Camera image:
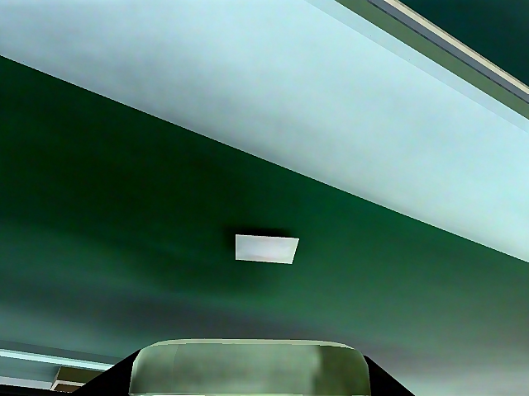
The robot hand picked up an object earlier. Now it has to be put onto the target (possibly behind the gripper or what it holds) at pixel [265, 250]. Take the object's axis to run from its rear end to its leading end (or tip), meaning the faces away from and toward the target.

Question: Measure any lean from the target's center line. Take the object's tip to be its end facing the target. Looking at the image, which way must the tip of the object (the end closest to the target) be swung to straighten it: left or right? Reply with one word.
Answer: right
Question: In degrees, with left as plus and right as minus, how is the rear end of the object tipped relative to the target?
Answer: -4°
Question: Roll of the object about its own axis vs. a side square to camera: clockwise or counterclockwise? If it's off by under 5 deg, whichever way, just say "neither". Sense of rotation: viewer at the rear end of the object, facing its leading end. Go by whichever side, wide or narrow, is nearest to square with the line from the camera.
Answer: neither
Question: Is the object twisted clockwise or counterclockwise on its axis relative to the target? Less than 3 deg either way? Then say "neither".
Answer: neither
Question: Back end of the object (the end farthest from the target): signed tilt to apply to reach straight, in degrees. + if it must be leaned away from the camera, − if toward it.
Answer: -4°
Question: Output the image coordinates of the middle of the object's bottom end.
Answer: (251,360)
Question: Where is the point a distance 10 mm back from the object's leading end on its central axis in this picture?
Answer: (250,394)
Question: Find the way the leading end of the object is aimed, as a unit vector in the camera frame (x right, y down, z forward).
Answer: [0.01, -0.88, 0.47]
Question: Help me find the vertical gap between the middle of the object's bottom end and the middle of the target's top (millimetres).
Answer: 38.8 mm
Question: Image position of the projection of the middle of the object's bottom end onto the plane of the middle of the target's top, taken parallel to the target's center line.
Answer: (261,249)
